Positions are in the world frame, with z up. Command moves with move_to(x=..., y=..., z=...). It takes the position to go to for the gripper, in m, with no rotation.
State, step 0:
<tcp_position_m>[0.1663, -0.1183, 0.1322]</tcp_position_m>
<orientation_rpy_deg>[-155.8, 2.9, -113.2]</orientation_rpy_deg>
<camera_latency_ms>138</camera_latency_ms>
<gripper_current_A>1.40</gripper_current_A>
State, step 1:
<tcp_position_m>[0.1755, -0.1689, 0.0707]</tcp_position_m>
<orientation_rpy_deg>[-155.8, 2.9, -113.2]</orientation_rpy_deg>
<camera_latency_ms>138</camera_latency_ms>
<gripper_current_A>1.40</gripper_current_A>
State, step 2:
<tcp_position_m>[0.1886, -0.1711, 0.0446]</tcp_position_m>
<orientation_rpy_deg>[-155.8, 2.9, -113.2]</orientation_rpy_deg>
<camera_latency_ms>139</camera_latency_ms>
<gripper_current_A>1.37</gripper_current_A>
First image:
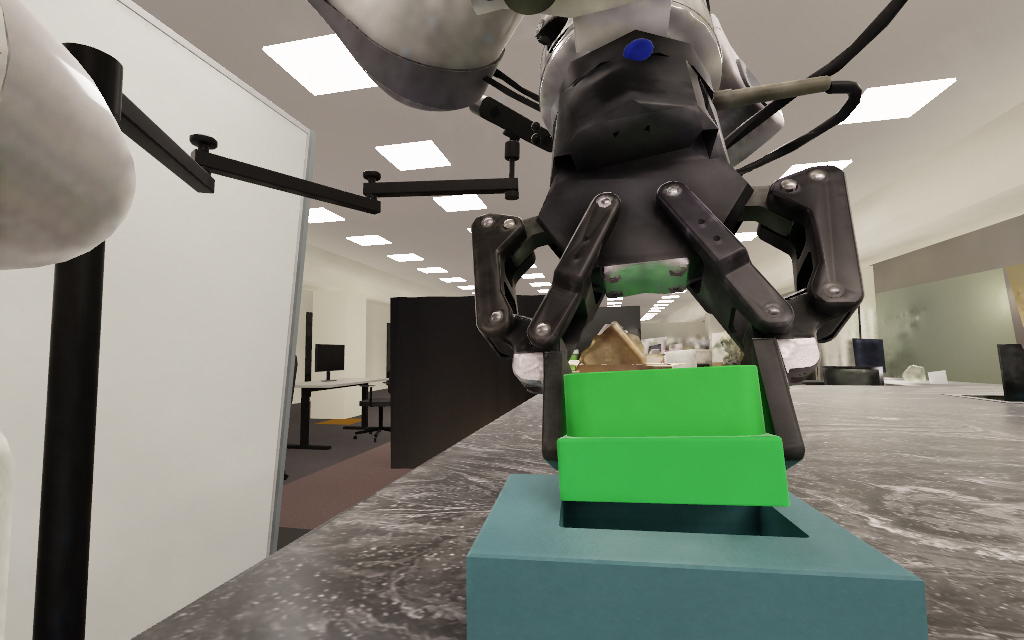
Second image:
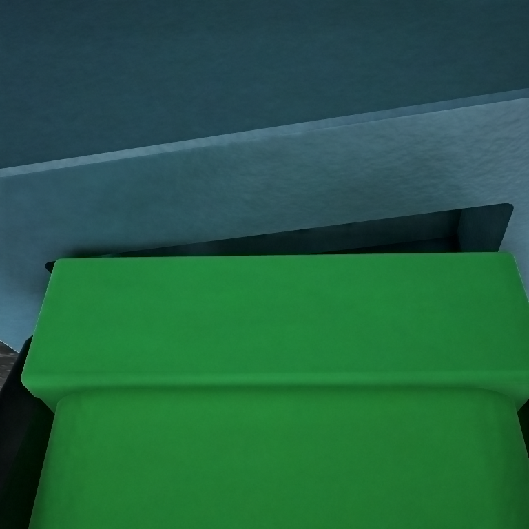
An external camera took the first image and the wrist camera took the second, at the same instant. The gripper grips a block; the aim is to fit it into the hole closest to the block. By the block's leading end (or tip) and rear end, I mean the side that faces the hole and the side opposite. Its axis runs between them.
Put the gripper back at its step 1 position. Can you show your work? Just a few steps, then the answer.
Now at [0.1886, -0.1711, 0.0446]
Move by [-0.0131, 0.0022, 0.0261]
x: 0.1886 - 0.0131 = 0.1755
y: -0.1711 + 0.0022 = -0.1689
z: 0.0446 + 0.0261 = 0.0707
Answer: move_to(x=0.1755, y=-0.1689, z=0.0707)

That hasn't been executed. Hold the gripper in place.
move_to(x=0.1886, y=-0.1711, z=0.0446)

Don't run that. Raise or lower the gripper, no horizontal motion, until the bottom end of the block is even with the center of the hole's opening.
move_to(x=0.1886, y=-0.1711, z=0.0397)
